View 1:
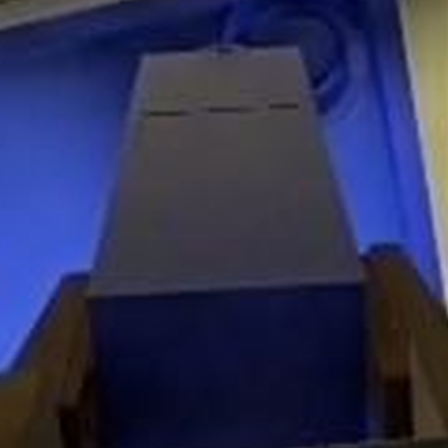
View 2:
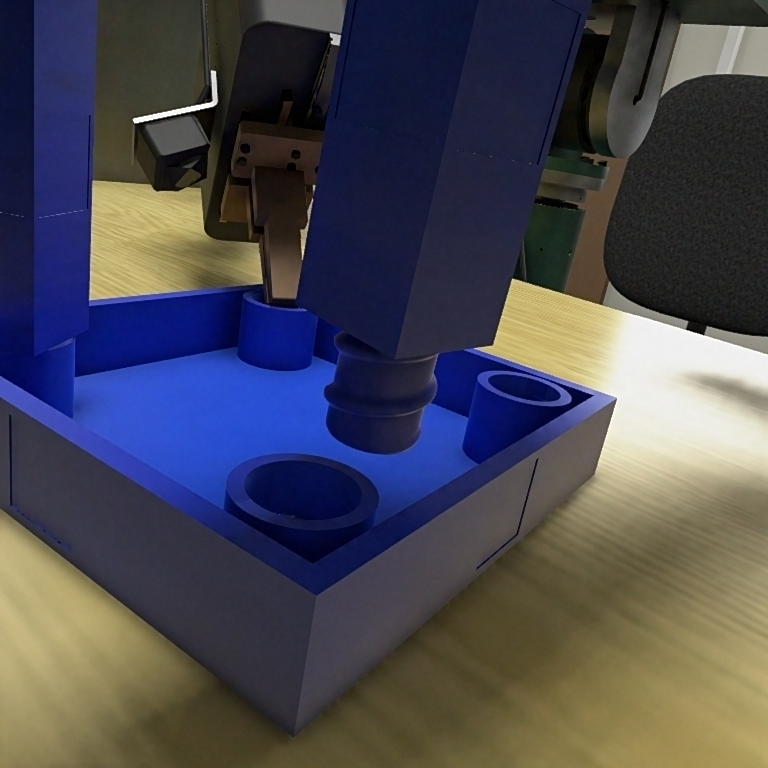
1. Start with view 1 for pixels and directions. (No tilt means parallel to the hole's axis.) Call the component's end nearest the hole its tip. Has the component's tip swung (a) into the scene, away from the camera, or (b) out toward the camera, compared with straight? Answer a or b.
a

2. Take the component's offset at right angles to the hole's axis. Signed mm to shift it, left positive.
-16.5 mm

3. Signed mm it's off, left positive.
16.5 mm
